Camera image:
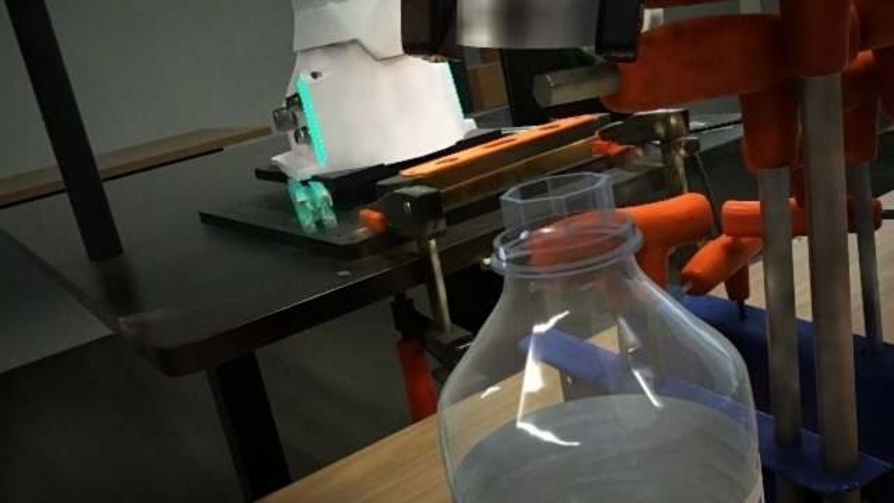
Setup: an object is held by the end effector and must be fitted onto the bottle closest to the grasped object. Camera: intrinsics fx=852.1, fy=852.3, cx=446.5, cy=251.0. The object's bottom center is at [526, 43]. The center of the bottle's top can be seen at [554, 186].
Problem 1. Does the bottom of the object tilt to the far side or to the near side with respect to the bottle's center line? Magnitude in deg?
Far side, 1 degree
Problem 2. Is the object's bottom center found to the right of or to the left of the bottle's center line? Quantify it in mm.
Left, 0.4 mm
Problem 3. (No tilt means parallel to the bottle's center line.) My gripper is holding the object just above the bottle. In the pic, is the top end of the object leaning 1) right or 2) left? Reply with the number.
1
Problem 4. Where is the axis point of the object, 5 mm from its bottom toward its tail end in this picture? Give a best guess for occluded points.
[527, 15]
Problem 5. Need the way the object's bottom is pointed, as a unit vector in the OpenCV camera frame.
[0.00, 0.95, 0.30]
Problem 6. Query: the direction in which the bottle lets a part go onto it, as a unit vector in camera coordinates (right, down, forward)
[0.20, 0.95, 0.25]
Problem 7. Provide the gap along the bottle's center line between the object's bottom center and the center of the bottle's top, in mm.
27.7 mm
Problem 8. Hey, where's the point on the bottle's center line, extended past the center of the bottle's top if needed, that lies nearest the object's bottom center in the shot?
[528, 43]
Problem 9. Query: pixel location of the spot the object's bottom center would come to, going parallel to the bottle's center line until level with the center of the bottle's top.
[552, 186]
